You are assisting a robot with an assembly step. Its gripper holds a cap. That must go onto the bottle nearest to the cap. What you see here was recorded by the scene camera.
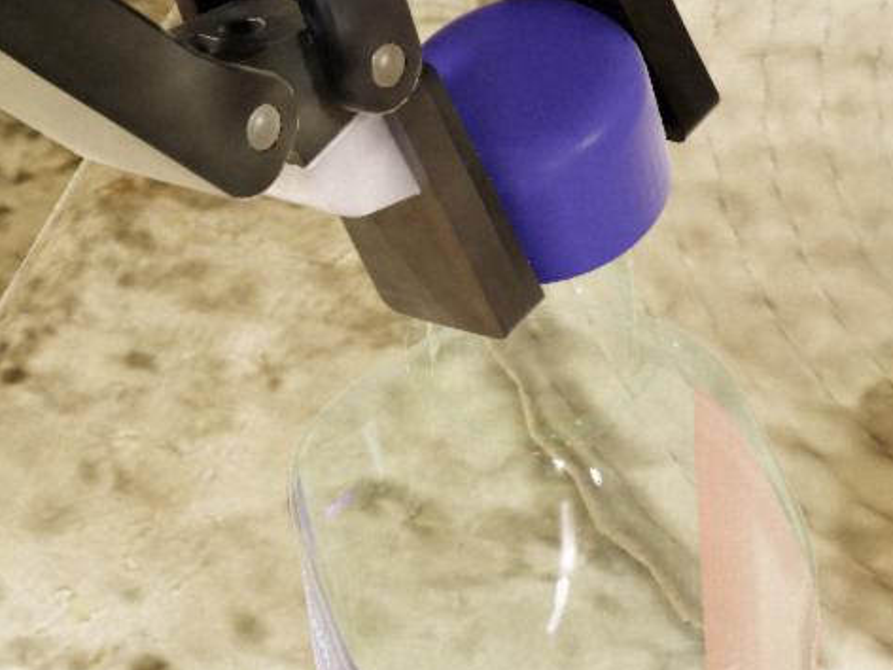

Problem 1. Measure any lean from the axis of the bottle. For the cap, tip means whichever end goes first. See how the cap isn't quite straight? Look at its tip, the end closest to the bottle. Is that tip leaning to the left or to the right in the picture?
Right
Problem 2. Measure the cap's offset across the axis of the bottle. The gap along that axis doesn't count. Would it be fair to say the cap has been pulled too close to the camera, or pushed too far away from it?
pushed
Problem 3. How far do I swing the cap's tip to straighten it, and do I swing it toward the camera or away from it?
1.7°, toward the camera
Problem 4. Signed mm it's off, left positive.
-2.8 mm
